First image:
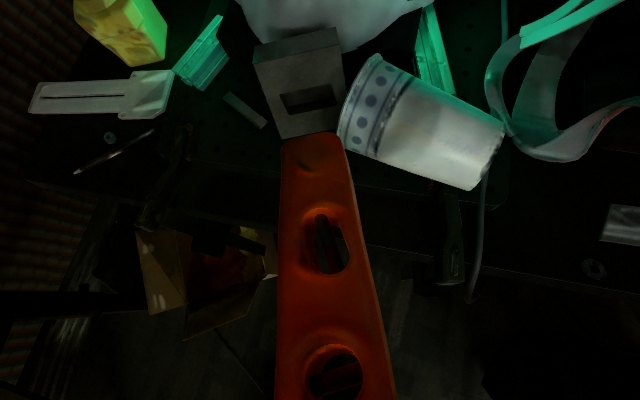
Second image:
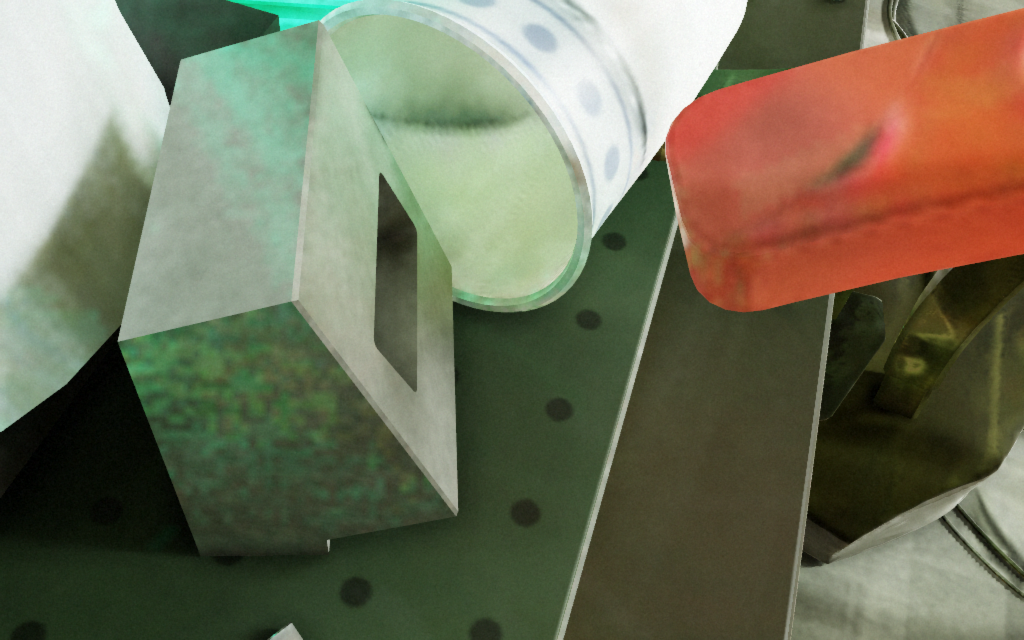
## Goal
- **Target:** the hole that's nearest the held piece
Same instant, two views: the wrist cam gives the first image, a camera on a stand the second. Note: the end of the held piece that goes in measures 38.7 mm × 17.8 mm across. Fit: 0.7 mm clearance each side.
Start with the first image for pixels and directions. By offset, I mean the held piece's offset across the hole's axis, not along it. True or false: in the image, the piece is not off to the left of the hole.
True
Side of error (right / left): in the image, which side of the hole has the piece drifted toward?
Right
